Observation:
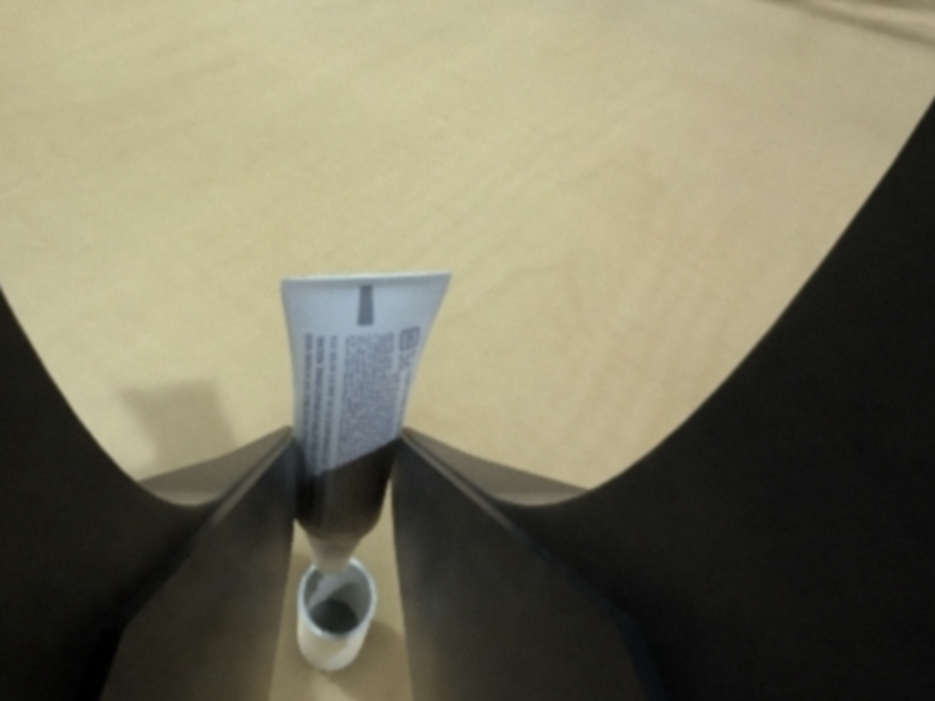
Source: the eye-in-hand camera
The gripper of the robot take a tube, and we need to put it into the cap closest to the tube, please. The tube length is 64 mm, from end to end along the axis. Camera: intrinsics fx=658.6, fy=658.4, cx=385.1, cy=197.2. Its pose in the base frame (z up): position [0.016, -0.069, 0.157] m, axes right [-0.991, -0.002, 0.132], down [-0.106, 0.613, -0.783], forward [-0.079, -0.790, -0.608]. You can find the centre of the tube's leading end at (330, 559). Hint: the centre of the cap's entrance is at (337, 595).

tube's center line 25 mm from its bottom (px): (343, 466)
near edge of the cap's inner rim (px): (330, 633)
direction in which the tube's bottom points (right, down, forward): [-0.12, 0.88, 0.46]
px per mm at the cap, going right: 5.2
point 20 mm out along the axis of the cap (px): (347, 547)
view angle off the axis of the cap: 21°
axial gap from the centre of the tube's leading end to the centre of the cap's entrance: 9.0 mm
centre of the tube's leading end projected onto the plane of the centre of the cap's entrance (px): (326, 580)
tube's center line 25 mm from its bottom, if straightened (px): (343, 491)
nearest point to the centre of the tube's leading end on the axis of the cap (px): (342, 575)
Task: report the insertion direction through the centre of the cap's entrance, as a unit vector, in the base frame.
[0.00, 0.00, -1.00]
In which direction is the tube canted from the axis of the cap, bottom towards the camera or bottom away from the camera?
towards
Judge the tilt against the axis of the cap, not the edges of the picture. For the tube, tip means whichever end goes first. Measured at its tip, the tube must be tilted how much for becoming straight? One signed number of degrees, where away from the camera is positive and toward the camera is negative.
+10°
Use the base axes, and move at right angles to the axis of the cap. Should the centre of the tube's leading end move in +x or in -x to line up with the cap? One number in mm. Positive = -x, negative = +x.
2.2
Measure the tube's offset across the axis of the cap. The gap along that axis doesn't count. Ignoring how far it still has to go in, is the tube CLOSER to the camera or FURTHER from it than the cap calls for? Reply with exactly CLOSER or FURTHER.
FURTHER
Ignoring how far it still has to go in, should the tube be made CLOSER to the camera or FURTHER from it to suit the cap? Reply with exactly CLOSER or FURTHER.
CLOSER
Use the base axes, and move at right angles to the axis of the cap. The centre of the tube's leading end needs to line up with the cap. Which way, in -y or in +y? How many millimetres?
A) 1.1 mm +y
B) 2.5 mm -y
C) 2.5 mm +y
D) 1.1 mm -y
C
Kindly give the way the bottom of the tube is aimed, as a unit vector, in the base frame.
[-0.01, 0.18, -0.98]
